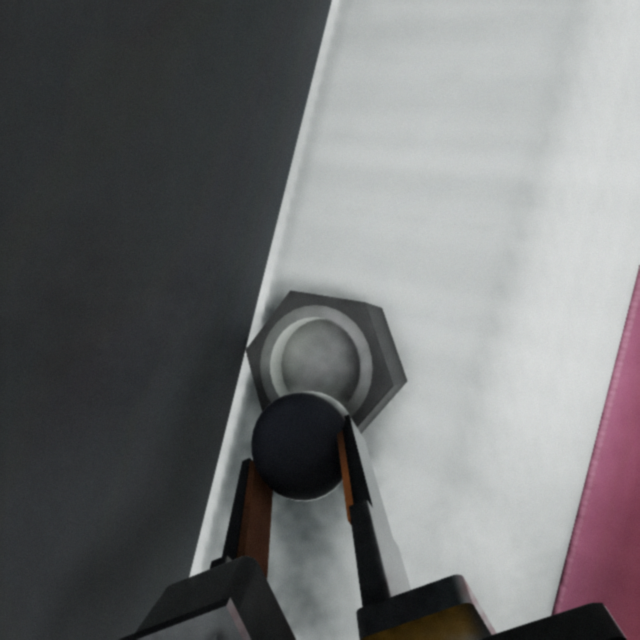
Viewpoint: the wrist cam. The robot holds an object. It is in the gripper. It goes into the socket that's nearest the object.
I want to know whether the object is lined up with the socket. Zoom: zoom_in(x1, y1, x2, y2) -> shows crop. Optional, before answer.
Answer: zoom_in(110, 250, 500, 640)
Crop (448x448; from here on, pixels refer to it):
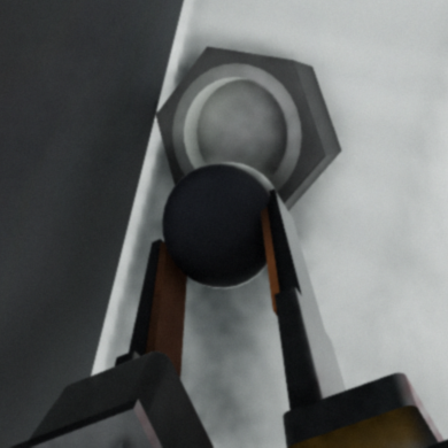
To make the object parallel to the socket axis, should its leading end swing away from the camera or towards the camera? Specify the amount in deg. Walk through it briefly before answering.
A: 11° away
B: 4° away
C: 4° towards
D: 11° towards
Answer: If it were straight, the object would be seen about 28° from end-on
It's seen about 17° from end-on
Its rear end leans 28 - 17 = 11° towards the camera, so its leading end points away from the camera
=> D
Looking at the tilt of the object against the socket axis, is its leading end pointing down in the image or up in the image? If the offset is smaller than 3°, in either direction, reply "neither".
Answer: neither
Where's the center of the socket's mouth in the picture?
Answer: (233, 133)
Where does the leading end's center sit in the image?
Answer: (230, 218)
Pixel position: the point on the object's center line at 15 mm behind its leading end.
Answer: (219, 224)
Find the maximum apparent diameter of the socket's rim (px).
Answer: 115
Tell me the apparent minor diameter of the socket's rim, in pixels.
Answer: 103
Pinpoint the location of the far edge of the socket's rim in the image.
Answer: (185, 148)
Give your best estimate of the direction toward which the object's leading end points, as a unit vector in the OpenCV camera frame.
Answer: [0.24, 0.13, 0.96]
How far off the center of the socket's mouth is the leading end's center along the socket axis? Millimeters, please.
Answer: 17.4 mm
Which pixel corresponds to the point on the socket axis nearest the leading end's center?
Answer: (215, 135)
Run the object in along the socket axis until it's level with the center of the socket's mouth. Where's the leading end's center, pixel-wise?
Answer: (247, 210)
